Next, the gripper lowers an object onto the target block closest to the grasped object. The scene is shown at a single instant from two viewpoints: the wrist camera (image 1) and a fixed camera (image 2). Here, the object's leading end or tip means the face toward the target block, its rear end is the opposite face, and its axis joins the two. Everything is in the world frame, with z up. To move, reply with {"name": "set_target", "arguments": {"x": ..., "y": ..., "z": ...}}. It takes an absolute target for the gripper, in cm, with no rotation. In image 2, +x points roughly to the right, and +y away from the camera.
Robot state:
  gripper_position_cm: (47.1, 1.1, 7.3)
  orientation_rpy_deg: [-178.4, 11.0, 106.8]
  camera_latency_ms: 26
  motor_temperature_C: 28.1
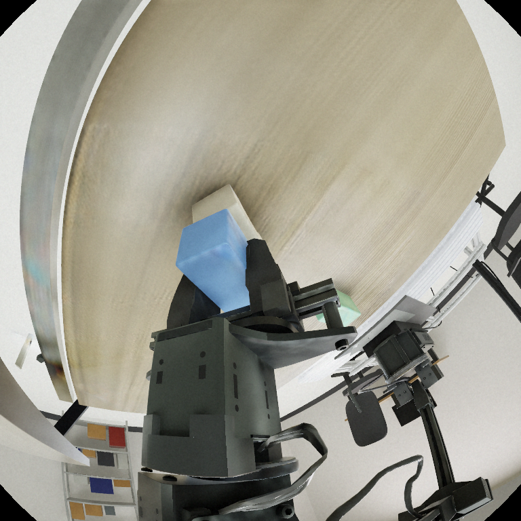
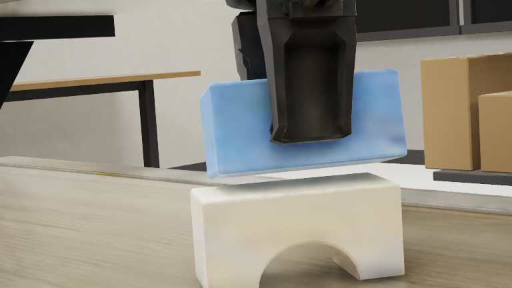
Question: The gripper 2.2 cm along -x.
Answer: {"name": "set_target", "arguments": {"x": 44.9, "y": 1.1, "z": 7.3}}
